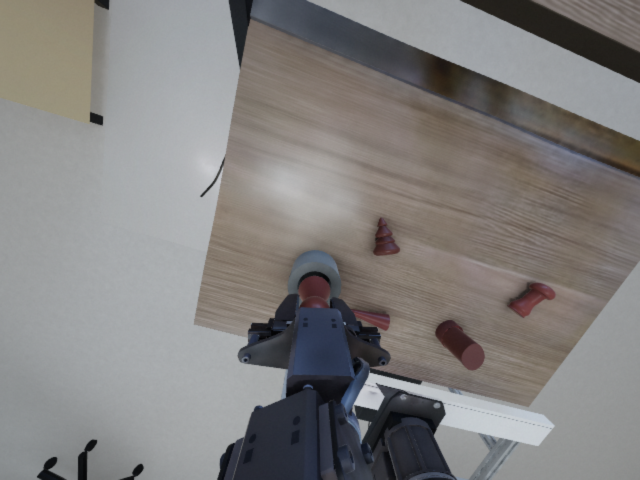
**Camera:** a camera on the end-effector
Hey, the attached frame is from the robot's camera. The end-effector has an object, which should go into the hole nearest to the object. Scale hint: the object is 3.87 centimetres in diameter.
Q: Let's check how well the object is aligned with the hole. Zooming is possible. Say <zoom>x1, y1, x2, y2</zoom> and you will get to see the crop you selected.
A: <zoom>260, 230, 360, 330</zoom>
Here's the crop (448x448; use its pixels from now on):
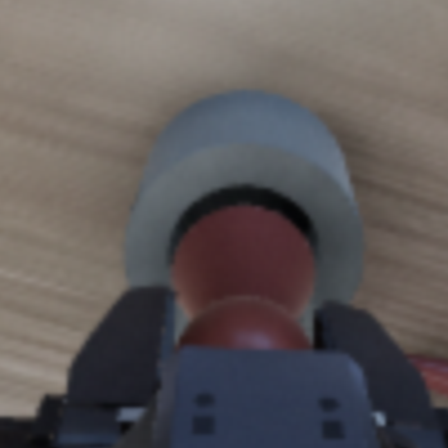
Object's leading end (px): [243, 270]
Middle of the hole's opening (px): [244, 256]
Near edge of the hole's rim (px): [245, 185]
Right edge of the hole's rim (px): [320, 257]
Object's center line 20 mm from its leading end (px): [243, 304]
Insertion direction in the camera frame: [-0.02, -0.24, 0.97]
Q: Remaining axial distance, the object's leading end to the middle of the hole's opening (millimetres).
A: Unclear from this far: about 0 to 22 mm. A closer look would settle it.
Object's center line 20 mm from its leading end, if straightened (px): [243, 310]
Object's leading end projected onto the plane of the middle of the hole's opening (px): [244, 256]
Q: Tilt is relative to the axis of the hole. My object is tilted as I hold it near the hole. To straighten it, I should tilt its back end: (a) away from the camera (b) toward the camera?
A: a
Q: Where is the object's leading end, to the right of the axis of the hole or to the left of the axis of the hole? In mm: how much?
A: 0 mm
